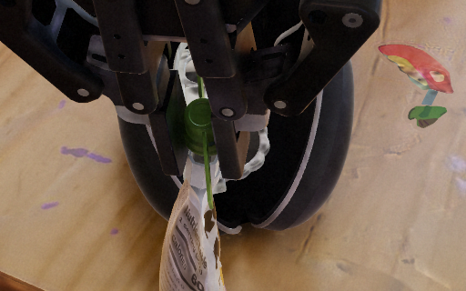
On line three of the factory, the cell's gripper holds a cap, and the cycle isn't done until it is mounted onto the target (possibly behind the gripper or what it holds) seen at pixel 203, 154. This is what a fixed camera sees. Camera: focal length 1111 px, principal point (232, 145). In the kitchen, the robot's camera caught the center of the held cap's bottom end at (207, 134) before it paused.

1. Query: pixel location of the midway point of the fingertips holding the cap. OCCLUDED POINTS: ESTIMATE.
(206, 155)

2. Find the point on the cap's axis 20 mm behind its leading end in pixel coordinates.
(202, 113)

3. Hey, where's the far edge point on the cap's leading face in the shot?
(208, 111)

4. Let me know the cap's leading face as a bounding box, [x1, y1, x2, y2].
[183, 111, 231, 156]

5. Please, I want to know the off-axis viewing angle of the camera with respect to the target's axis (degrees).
44 degrees

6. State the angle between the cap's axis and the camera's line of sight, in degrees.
22 degrees

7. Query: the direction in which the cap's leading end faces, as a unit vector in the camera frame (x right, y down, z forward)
[0.07, 0.35, 0.93]

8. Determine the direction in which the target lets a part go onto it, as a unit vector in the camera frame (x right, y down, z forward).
[-0.09, 0.70, 0.71]

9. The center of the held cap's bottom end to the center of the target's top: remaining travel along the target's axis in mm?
10.8 mm

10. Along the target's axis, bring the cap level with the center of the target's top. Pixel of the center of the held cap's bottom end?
(205, 154)

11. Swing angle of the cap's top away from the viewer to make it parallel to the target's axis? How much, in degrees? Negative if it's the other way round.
25

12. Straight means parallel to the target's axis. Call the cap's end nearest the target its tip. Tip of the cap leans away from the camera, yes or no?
Yes

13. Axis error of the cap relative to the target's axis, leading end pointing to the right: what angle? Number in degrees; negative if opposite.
8

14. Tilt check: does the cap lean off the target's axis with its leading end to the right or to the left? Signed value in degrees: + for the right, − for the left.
8
